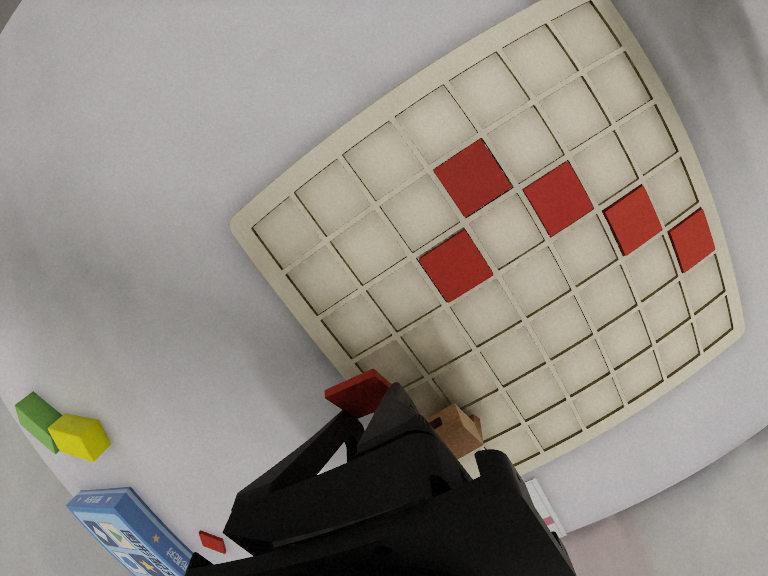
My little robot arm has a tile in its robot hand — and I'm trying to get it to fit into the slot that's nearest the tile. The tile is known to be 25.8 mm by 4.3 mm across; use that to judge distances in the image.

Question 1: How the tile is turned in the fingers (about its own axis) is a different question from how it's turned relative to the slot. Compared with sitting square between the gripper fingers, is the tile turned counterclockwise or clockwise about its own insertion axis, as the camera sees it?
Clockwise
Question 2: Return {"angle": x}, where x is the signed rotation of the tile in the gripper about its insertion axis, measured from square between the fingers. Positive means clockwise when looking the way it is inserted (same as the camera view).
{"angle": 6}
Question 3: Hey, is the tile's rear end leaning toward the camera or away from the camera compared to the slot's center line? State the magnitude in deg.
toward, 9°
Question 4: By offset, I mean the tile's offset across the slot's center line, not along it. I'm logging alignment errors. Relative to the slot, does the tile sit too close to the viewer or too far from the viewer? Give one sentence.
It sits too far from the viewer.
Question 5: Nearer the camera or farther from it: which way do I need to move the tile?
Nearer the camera.
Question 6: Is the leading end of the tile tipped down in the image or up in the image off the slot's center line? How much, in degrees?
up, 1°
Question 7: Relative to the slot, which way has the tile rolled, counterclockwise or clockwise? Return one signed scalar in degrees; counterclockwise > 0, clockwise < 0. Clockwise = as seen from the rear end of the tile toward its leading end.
-7
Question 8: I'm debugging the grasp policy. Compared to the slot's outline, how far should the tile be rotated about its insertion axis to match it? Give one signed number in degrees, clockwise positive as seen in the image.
-7°
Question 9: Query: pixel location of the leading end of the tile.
[379, 406]
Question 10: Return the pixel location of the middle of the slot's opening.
[419, 433]
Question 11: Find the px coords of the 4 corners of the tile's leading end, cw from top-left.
[355, 411], [402, 392], [403, 400], [356, 419]
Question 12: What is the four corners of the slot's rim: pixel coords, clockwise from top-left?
[396, 441], [439, 416], [442, 424], [398, 449]
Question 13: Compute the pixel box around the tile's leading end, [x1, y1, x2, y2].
[355, 392, 403, 419]
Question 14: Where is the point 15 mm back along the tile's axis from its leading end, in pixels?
[361, 393]
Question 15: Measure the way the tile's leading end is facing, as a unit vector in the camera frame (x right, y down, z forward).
[0.50, 0.59, 0.63]
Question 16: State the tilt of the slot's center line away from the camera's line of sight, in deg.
41°
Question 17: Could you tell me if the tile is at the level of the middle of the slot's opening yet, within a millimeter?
no
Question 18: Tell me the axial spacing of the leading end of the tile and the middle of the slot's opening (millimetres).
28.3 mm
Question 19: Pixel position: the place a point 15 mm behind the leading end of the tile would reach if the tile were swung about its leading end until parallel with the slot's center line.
[359, 390]
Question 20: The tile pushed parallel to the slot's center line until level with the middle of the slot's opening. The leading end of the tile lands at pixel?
[410, 431]
